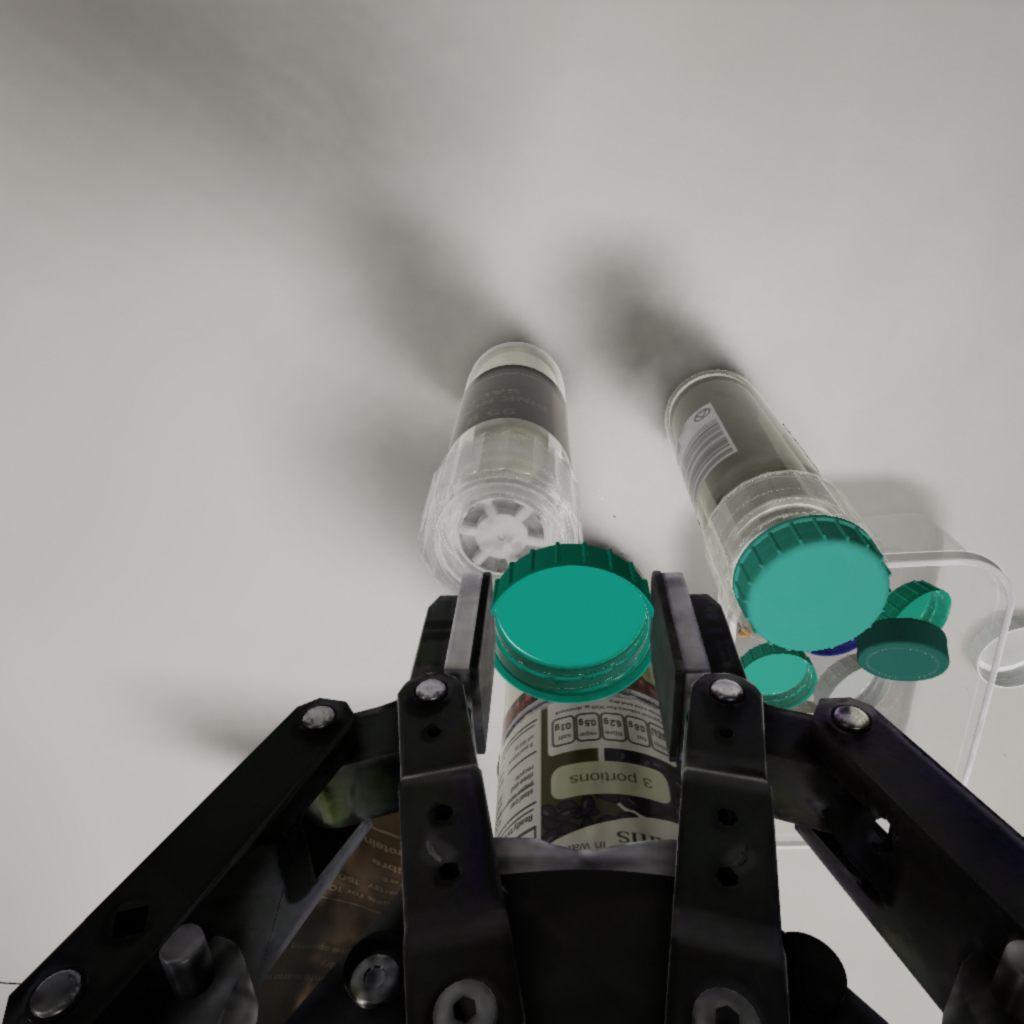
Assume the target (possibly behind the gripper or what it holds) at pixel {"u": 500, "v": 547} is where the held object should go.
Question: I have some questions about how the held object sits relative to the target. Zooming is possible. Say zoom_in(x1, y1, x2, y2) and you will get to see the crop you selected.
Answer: zoom_in(340, 360, 850, 870)
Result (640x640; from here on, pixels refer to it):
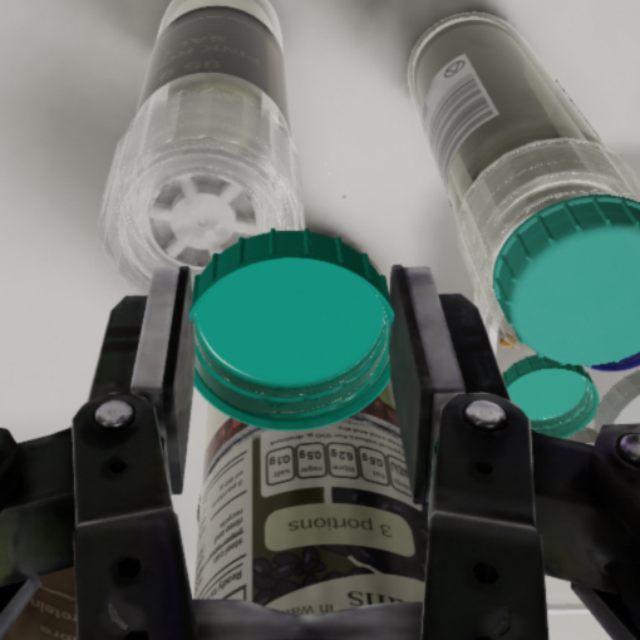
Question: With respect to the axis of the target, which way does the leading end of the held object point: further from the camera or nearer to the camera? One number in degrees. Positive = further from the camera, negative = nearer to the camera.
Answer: -1
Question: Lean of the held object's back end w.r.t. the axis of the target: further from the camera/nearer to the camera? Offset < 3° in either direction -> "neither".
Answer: neither
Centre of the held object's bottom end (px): (288, 309)
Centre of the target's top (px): (201, 235)
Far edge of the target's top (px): (201, 303)
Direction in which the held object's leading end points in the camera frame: [0.05, -0.51, 0.86]
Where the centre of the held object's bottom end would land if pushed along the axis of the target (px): (284, 226)
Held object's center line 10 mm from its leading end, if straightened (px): (290, 342)
